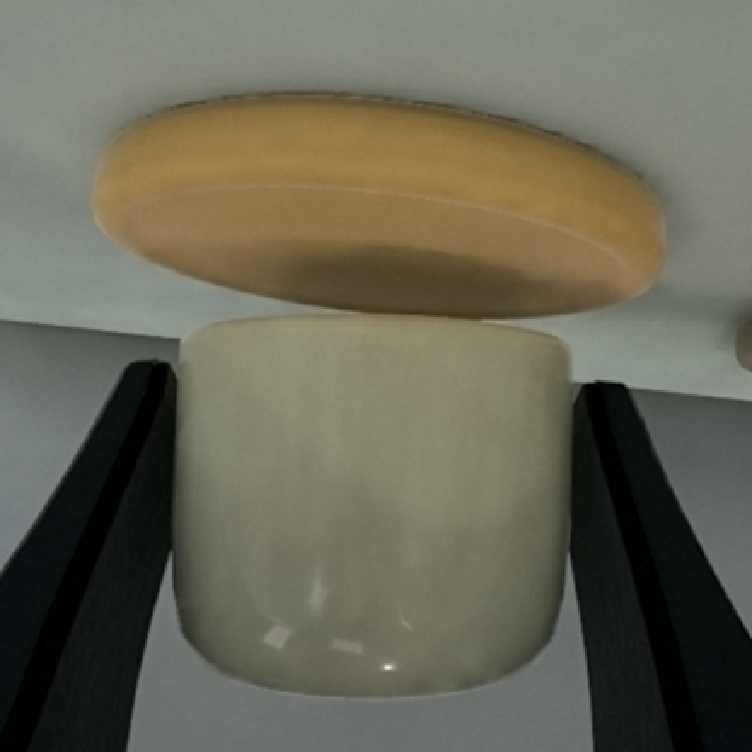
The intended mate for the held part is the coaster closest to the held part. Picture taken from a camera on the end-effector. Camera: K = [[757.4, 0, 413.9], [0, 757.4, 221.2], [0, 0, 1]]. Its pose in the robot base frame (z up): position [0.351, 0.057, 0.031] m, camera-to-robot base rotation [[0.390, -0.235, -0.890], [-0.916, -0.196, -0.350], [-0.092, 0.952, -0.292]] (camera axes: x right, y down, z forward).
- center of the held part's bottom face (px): (379, 344)
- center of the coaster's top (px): (379, 262)
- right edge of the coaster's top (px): (648, 290)
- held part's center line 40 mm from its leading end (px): (366, 651)
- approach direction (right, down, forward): [0.09, -0.95, 0.29]
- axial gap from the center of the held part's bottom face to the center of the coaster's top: 9.6 mm
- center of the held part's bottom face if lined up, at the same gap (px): (371, 332)
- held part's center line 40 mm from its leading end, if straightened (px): (346, 650)
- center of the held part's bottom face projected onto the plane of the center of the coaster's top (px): (385, 281)
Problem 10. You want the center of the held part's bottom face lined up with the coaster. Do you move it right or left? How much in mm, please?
left, 1.2 mm
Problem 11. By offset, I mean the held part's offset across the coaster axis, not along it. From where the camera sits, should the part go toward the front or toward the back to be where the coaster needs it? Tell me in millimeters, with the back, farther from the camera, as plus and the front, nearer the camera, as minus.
-11.5 mm
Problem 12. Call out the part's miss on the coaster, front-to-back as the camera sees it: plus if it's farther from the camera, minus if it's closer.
+11.5 mm
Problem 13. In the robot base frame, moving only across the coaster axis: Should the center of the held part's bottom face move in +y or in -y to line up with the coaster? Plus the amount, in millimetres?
+y, 5.0 mm
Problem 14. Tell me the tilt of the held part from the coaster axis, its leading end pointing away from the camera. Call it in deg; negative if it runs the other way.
0
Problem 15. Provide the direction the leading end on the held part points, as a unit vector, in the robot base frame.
[-0.02, 0.06, -1.00]
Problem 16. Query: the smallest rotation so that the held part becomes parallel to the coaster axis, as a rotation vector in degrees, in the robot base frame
[-4, -1, 0]
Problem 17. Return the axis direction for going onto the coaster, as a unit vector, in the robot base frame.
[0.00, 0.00, -1.00]
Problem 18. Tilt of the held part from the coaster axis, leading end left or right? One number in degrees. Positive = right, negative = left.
-4
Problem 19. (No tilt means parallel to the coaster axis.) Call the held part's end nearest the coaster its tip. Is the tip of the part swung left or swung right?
It's swung left.
